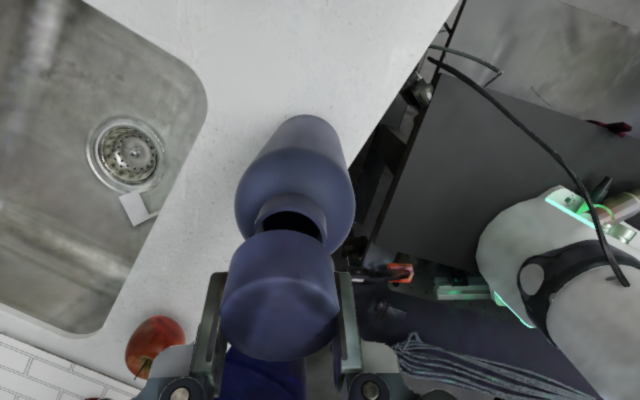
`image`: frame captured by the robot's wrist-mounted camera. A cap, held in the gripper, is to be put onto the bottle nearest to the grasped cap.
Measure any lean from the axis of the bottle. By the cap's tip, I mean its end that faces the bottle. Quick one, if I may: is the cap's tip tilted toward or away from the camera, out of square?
Toward
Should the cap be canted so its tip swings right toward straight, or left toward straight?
Right
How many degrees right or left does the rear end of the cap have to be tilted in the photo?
6° left.
